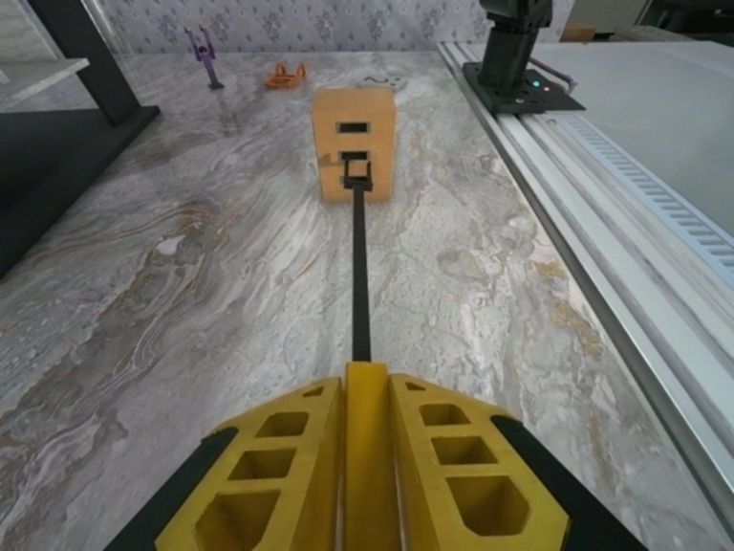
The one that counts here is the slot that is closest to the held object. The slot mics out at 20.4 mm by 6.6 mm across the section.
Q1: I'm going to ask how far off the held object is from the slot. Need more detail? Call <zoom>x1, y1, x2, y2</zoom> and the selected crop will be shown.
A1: <zoom>300, 140, 400, 240</zoom>
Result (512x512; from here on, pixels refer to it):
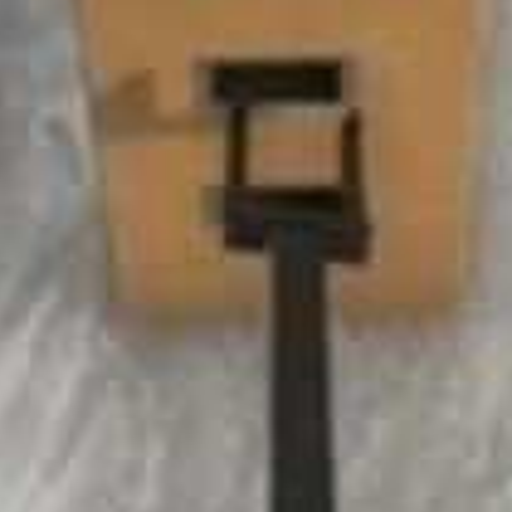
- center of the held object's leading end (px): [294, 117]
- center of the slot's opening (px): [275, 82]
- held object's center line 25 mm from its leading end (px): [296, 205]
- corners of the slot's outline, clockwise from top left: [207, 62], [342, 60], [342, 101], [210, 103]
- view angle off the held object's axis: 26°
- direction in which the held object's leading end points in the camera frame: [-0.03, -0.75, 0.67]
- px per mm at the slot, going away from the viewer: 6.4
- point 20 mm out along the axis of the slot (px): [276, 150]
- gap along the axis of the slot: 11.1 mm
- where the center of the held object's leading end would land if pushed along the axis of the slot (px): [293, 81]
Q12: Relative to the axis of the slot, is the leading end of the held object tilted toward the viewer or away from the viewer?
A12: away
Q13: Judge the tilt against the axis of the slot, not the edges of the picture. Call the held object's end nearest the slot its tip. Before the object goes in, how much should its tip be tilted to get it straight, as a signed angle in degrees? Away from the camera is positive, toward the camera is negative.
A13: -2°
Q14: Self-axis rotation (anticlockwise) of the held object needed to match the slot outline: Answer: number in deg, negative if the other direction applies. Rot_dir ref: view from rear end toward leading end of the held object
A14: 9
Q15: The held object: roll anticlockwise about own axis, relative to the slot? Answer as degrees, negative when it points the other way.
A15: -9
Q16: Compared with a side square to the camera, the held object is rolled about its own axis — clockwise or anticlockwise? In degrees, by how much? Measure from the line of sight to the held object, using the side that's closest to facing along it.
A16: 9° clockwise
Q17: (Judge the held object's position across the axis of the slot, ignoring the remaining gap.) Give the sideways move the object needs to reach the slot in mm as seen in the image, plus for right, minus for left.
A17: -2.7 mm
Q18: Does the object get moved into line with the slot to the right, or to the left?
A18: left
